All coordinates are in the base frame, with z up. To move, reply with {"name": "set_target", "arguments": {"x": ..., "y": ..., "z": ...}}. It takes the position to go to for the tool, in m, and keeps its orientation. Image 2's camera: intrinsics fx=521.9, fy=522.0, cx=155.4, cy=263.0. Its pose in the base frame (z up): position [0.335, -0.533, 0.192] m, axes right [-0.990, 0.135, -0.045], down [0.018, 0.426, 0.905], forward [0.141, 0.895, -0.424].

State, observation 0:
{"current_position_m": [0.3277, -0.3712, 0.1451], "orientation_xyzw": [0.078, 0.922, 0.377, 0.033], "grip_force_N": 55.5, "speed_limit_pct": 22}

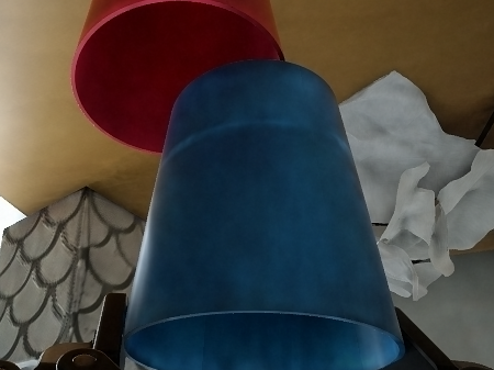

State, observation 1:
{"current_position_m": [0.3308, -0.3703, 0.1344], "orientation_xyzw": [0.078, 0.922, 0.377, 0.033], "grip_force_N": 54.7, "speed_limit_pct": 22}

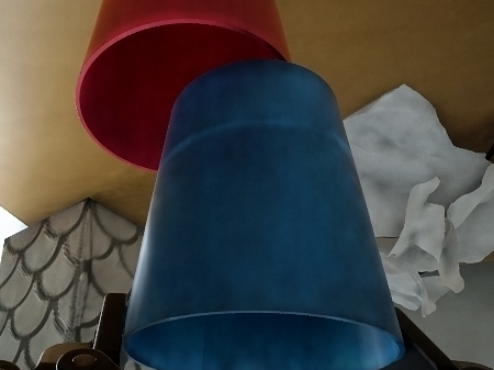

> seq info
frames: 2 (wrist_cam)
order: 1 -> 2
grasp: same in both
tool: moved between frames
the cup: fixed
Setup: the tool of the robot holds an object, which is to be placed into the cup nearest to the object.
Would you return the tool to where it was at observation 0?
{"name": "set_target", "arguments": {"x": 0.3277, "y": -0.3712, "z": 0.1451}}
